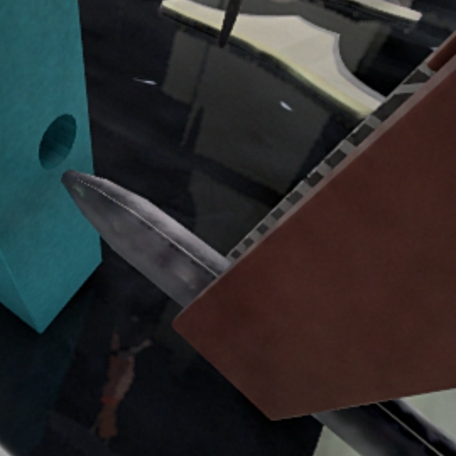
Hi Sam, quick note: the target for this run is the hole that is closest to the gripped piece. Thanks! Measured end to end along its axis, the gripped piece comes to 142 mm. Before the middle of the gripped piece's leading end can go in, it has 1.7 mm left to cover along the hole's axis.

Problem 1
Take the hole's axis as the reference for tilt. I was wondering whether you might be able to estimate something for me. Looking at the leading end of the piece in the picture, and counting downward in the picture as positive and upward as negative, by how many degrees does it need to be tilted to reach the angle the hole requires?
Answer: +7°

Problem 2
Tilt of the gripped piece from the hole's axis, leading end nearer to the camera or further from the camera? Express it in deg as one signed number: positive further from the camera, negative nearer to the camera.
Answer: -3

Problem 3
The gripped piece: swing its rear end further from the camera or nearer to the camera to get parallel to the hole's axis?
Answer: nearer

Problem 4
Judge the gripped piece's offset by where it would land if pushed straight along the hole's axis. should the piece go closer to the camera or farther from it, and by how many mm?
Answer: closer to the camera, 4.1 mm

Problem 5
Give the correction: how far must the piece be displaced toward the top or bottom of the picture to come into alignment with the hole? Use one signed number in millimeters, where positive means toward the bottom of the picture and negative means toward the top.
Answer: -4.4 mm

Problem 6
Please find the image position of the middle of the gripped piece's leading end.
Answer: x=62, y=173

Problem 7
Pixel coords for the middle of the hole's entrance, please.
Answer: x=58, y=142

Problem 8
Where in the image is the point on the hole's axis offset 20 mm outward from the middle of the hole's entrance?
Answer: x=152, y=196

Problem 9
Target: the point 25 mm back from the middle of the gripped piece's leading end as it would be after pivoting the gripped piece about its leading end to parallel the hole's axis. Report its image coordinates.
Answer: x=177, y=243

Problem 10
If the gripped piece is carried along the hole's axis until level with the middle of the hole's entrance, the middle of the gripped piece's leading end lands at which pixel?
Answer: x=55, y=168

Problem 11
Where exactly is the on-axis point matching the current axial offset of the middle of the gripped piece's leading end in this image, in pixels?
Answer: x=65, y=146
